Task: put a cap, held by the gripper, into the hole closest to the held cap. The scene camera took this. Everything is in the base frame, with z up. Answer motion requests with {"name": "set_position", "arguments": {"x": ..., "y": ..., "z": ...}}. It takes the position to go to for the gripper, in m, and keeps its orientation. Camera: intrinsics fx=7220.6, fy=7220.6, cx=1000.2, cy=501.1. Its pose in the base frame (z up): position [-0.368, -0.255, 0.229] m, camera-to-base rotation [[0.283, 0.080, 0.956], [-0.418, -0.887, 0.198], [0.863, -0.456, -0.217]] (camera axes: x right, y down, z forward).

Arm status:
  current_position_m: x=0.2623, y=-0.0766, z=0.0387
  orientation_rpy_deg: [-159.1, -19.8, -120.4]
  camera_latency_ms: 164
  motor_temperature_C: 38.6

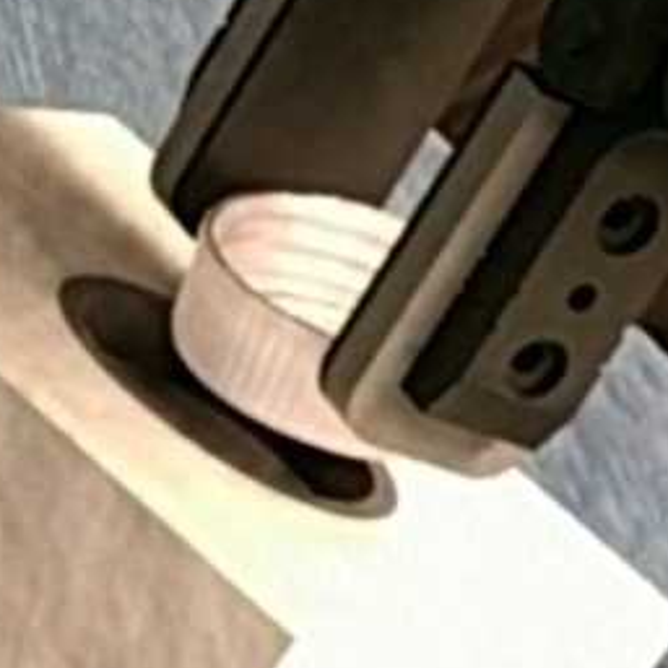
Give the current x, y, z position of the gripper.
x=0.2623, y=-0.0766, z=0.0387
